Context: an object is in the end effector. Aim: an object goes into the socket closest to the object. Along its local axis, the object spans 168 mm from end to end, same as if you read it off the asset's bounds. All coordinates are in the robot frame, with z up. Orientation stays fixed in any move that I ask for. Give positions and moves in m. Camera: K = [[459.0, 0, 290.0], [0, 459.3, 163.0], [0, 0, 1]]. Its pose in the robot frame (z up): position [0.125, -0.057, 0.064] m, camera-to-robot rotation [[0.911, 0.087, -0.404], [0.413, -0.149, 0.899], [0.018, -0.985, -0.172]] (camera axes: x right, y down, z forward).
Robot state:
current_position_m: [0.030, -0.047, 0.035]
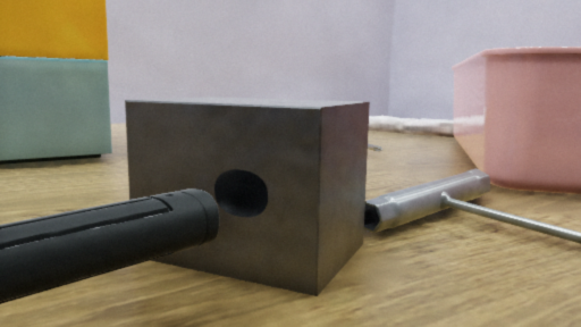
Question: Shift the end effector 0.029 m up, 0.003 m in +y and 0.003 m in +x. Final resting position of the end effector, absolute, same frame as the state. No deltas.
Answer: [0.033, -0.044, 0.064]
